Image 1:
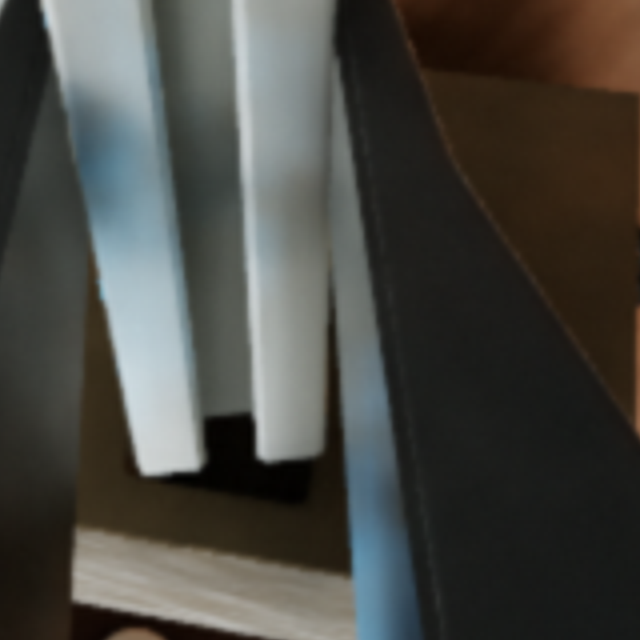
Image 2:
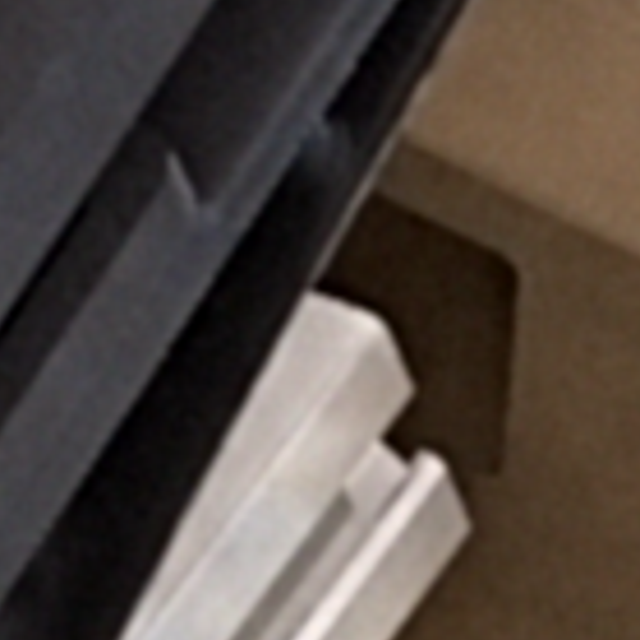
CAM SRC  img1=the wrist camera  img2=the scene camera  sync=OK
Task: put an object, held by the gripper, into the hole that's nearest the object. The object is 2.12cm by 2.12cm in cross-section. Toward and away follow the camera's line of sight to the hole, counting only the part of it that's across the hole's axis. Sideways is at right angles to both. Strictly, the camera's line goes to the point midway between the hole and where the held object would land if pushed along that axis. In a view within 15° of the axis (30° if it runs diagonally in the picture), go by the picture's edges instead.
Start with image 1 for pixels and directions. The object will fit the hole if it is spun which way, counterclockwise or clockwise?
clockwise
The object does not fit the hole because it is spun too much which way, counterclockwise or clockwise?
counterclockwise
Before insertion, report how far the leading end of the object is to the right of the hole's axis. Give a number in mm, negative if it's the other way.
0
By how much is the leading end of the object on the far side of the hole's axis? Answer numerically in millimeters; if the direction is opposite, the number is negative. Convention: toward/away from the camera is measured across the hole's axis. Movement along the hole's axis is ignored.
0
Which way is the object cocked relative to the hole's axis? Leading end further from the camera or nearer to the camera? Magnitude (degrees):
nearer, 5.2 degrees
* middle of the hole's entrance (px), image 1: [229, 394]
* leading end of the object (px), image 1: [223, 375]
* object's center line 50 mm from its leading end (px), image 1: [202, 128]
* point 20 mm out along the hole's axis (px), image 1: [211, 335]
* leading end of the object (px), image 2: [290, 378]
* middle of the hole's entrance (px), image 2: [354, 296]
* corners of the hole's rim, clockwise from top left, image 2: [203, 106], [521, 262], [502, 483], [193, 328]
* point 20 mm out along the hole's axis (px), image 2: [185, 520]
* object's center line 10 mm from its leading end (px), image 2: [199, 499]
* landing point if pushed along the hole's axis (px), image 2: [352, 294]
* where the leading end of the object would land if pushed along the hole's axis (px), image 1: [230, 395]
